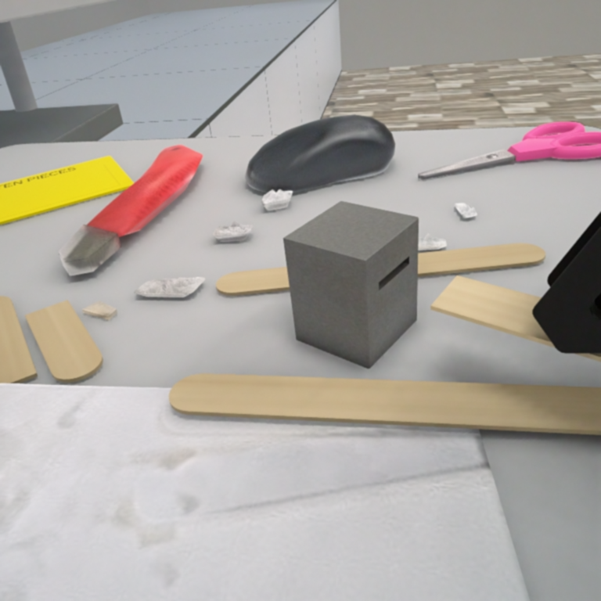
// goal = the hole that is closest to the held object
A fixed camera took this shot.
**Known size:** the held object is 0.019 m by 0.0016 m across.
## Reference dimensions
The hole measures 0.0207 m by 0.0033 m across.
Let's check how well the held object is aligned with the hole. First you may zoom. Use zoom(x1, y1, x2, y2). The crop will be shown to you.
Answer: zoom(350, 190, 580, 420)
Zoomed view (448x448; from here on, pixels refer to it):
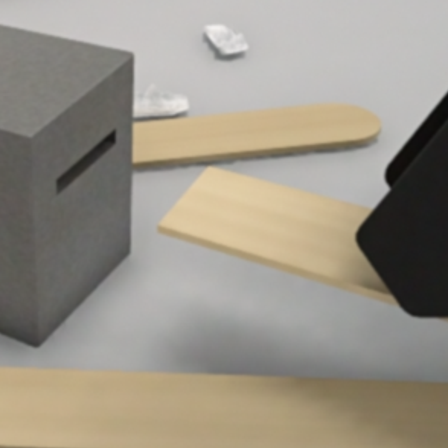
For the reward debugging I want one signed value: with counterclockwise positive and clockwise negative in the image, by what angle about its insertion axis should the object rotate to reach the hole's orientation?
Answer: -4°
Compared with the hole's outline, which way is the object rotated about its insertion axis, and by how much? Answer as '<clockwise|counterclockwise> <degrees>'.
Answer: counterclockwise 4
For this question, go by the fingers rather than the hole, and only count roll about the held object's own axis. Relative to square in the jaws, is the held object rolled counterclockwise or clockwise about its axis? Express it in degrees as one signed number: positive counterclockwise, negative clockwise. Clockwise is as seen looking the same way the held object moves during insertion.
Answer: 15
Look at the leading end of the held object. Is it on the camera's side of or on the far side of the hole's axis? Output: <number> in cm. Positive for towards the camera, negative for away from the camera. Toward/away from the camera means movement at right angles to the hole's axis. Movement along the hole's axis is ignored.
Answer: 0.0
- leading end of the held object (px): (183, 198)
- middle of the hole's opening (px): (87, 160)
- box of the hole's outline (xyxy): [56, 127, 116, 195]
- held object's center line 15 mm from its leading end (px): (270, 222)
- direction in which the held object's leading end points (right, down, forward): [-0.78, -0.27, 0.56]
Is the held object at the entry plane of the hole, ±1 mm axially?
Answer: no
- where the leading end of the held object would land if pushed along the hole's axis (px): (85, 170)
